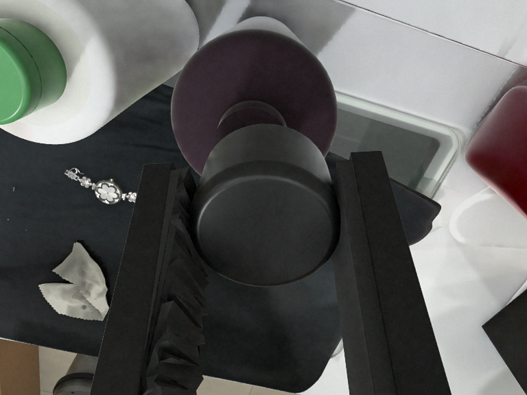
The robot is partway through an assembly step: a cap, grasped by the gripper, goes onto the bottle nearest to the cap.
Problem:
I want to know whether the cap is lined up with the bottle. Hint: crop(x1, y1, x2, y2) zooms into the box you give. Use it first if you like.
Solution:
crop(150, 60, 380, 290)
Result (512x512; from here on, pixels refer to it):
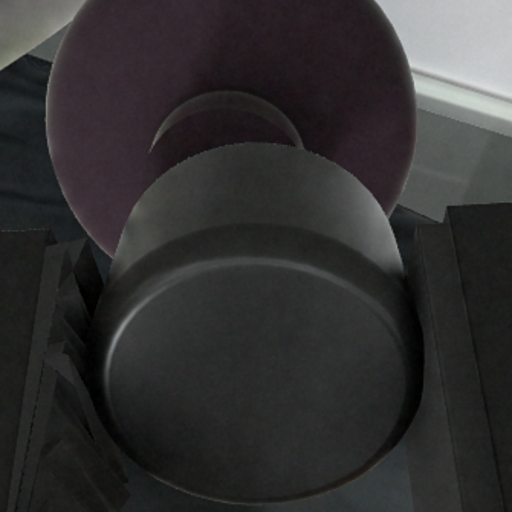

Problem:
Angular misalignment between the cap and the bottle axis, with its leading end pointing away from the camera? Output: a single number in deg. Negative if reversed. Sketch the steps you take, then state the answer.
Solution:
If it were straight, the cap would be seen about 27° from end-on
It's seen about 30° from end-on
Its tail end leans 30 - 27 = 3° farther from the camera, so its leading end points closer to the camera
=> -3

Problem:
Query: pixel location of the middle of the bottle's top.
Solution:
[225, 192]

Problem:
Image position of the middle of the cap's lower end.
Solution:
[257, 274]

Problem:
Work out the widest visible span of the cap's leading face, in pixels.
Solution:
279 px

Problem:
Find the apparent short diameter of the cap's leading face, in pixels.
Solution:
242 px

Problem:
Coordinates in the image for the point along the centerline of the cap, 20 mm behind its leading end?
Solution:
[255, 372]

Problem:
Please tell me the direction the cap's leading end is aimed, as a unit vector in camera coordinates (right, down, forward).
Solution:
[0.02, -0.53, 0.85]

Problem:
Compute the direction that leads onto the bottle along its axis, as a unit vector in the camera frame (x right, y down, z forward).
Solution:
[0.01, -0.49, 0.87]

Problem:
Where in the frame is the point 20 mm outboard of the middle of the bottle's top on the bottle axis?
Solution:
[219, 246]

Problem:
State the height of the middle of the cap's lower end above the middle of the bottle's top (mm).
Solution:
28.8 mm

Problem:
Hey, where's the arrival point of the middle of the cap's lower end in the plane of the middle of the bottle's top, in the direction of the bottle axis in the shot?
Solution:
[258, 190]

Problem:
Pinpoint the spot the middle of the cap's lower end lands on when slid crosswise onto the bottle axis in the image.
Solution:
[215, 276]

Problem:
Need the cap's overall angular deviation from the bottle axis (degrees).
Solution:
3 degrees
